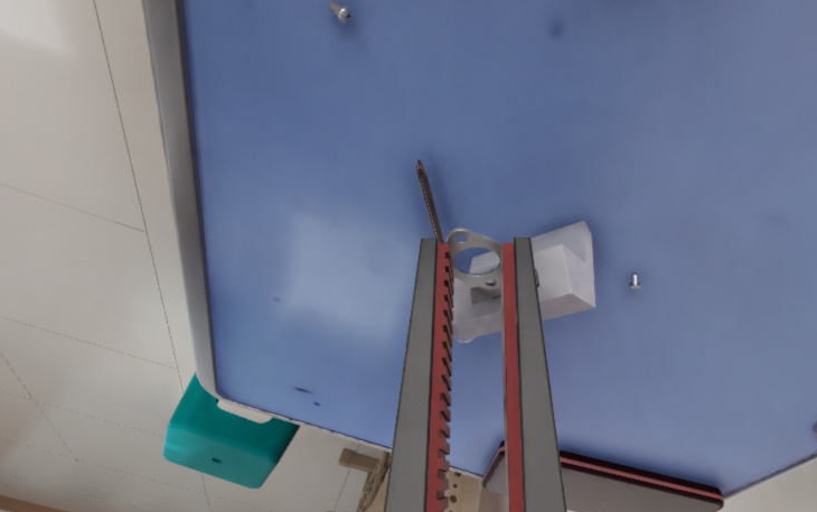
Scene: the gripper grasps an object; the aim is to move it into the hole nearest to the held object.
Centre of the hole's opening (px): [503, 287]
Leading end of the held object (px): [495, 287]
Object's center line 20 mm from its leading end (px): [470, 251]
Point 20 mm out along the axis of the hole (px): [473, 273]
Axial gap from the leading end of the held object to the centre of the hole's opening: 8.1 mm
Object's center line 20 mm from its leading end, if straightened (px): [462, 272]
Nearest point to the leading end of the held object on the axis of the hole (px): [492, 282]
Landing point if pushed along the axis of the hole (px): [506, 292]
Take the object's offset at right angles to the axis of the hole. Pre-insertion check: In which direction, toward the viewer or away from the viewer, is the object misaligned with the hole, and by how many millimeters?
Toward the viewer, 1.9 mm
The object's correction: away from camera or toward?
Away from the camera.
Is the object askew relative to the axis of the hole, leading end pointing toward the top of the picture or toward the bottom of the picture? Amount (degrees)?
19.4° down
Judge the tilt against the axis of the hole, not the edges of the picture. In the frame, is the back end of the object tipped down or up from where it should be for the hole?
up
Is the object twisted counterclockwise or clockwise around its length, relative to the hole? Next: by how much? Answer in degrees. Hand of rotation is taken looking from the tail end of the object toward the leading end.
1.2° counterclockwise
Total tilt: 19.8°
